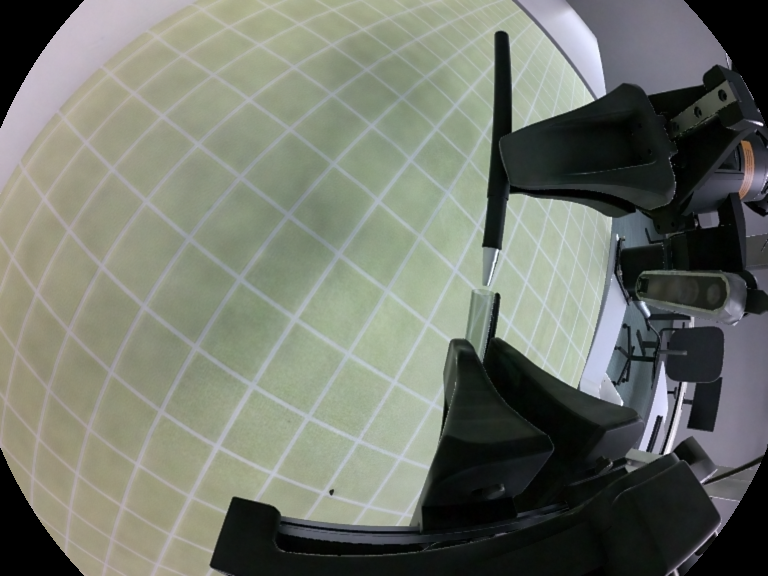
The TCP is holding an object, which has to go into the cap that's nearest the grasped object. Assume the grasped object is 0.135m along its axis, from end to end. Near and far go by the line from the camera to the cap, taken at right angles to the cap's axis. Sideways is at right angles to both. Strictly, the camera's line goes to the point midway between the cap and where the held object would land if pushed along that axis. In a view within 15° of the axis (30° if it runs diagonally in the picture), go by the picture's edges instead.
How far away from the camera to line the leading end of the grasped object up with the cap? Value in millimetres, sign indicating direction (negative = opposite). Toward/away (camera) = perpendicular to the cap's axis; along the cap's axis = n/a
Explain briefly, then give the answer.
Leading end at (485,285), cap at (483,292)
Gap along the axis ≈ 2.4 mm
Pushed straight in, it lands at (485,291)
Its miss has a component of 0.9 px away from the camera
Scale that way ≈ 0.57 px/mm
Offset = 0.9 / 0.57 = 1.6 mm
Answer: -1.6
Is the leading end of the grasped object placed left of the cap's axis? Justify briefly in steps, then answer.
Leading end at (485,285), cap at (483,292)
Gap along the axis ≈ 2.4 mm
Pushed straight in, it lands at (485,291)
Its miss has a component of 1.8 px right
Scale that way ≈ 2.4 px/mm
Offset = 1.8 / 2.4 = 0.8 mm
Answer: No
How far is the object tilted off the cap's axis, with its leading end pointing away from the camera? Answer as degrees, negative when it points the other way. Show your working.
If it were straight, the object would be seen about 78° from end-on
It's seen about 88° from end-on
Its back end leans 88 - 78 = 10° away from the camera, so its leading end points towards the camera
Answer: -10
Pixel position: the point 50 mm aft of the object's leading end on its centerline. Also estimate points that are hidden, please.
(500,169)
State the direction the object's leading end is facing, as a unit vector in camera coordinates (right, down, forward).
[-0.15, 0.98, 0.10]
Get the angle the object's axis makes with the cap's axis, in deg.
11 degrees
